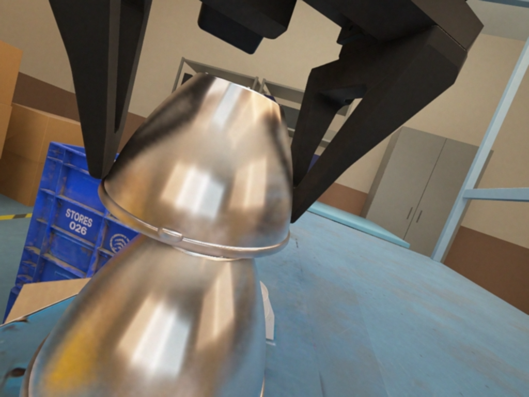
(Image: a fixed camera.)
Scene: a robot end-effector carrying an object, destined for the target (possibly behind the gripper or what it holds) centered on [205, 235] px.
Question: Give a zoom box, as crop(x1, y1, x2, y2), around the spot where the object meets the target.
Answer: crop(120, 50, 380, 310)
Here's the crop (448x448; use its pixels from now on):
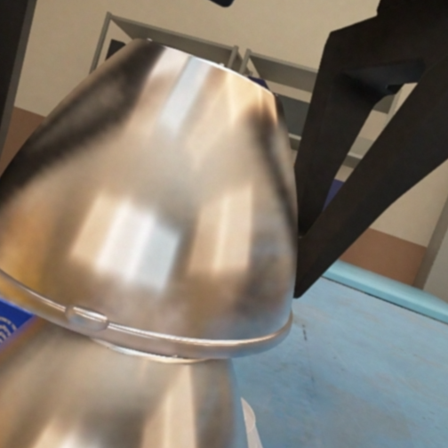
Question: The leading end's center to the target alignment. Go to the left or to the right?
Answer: right
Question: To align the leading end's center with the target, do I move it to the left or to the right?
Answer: right
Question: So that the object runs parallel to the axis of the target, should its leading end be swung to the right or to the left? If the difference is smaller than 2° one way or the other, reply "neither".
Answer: neither
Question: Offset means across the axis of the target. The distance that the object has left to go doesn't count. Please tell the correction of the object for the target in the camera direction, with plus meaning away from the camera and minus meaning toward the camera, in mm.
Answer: -20 mm
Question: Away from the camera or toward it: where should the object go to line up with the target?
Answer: Toward it
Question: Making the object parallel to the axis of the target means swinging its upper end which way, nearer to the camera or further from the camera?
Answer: further
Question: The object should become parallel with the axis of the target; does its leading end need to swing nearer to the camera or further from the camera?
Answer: nearer
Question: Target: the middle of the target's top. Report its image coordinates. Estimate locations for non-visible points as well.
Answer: (147, 319)
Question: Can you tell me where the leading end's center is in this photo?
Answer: (146, 269)
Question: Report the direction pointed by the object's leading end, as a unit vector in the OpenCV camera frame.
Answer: [-0.35, 0.91, 0.23]
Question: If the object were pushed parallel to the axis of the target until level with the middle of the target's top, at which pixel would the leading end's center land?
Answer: (140, 288)
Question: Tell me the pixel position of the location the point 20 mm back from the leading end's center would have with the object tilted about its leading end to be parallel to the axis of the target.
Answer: (173, 187)
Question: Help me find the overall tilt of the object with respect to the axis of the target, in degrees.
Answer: 7
